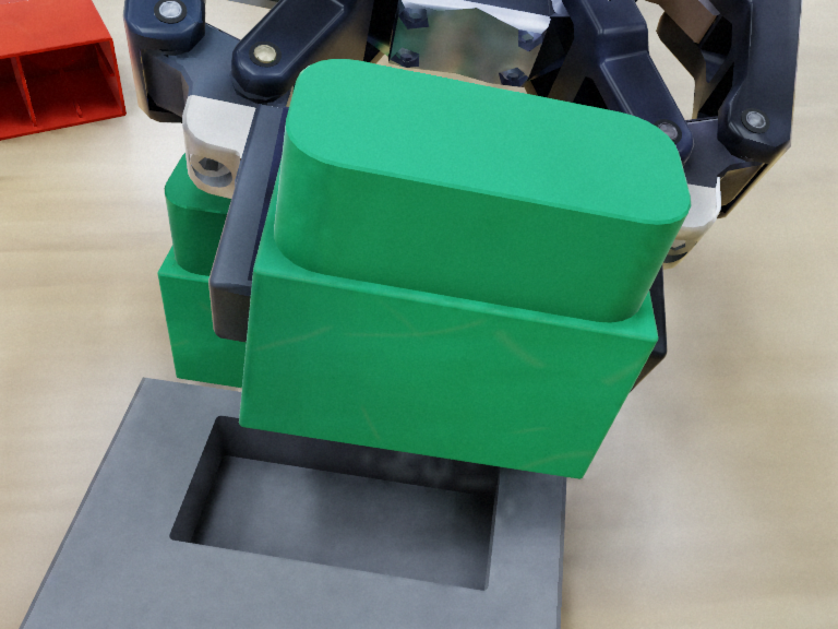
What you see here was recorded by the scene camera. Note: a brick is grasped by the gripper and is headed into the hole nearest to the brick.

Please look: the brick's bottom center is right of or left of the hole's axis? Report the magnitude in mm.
right, 14.1 mm

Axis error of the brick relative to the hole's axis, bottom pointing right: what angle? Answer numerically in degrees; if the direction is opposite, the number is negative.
-8

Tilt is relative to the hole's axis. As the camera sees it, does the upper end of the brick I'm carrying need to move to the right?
No

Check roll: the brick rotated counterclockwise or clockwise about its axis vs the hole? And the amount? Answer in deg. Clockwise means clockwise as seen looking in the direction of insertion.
counterclockwise, 6°

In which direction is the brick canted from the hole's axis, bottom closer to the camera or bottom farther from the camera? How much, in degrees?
farther, 1°

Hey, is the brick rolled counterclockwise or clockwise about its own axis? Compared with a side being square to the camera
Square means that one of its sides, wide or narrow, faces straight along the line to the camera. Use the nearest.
counterclockwise

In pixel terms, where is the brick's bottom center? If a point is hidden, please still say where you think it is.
x=418, y=388

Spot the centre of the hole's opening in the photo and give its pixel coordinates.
x=342, y=496

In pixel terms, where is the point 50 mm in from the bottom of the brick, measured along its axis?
x=479, y=179

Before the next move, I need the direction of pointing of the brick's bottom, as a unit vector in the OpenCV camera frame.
[-0.19, 0.69, 0.69]

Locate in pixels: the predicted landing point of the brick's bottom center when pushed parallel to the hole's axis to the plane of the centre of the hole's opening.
x=409, y=488

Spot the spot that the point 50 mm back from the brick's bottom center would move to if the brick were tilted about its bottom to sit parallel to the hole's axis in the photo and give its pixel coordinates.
x=435, y=171

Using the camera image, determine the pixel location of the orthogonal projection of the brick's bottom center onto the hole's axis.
x=342, y=396
